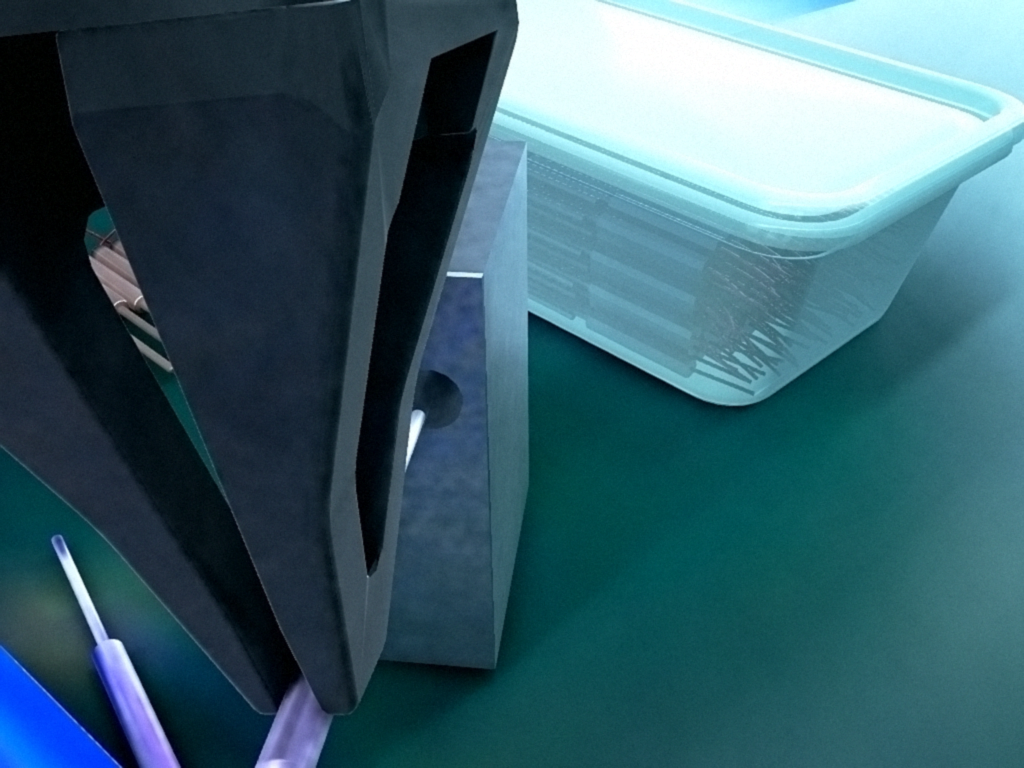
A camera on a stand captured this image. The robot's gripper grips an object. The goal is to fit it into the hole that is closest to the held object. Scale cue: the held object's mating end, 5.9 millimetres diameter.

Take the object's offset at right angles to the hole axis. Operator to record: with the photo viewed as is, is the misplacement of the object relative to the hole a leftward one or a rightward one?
Leftward
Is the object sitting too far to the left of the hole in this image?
Yes
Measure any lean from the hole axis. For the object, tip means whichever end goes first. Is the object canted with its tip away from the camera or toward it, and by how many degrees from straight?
Tip away from the camera, 2°
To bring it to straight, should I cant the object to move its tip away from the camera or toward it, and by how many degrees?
Tip toward the camera, 2°
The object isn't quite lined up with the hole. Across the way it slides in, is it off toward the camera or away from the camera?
toward
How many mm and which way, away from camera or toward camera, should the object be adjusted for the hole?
2 mm away from the camera.
